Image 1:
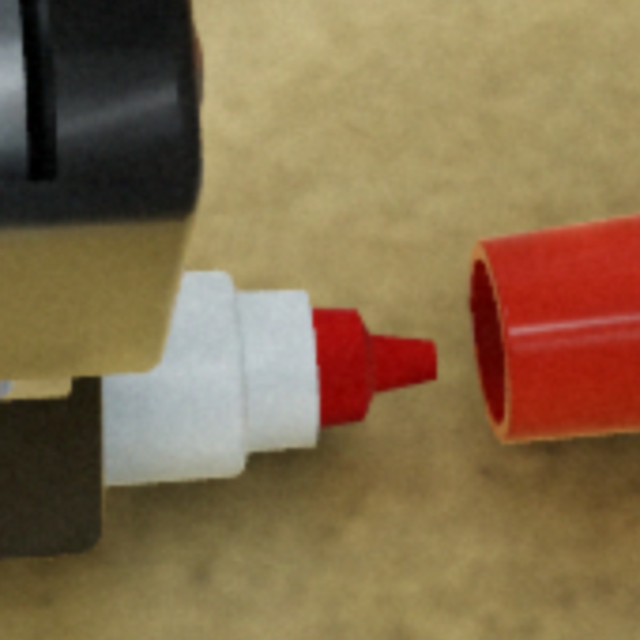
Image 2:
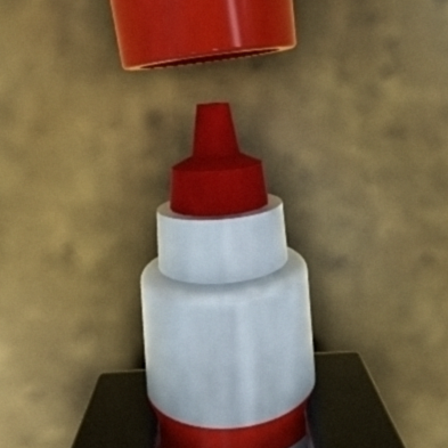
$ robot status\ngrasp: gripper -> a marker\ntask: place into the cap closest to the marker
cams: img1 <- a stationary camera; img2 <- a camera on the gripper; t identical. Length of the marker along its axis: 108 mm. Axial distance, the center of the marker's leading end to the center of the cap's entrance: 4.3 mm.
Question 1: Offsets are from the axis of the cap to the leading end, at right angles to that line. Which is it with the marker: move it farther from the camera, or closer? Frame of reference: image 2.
Move it closer to the camera, 1.7 mm.

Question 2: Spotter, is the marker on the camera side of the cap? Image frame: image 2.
No

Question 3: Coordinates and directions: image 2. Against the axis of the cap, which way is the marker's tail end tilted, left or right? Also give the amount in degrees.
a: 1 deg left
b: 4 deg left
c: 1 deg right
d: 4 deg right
b

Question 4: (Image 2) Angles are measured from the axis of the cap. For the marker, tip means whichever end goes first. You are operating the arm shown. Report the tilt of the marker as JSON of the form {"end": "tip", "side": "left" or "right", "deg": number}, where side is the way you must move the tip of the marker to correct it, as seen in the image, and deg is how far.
{"end": "tip", "side": "left", "deg": 4}

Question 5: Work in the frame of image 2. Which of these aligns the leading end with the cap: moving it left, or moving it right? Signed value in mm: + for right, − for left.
+0.3
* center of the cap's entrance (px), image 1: (488, 341)
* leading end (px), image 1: (434, 360)
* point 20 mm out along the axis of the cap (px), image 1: (239, 373)
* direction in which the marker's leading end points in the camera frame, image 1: [0.98, -0.07, 0.17]
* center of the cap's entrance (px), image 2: (210, 58)
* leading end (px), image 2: (212, 103)
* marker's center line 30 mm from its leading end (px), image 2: (233, 403)
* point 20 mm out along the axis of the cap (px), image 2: (238, 264)
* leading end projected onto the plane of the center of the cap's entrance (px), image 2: (206, 60)
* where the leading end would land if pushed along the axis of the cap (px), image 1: (487, 353)

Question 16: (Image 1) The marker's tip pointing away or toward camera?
toward

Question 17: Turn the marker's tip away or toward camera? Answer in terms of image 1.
away
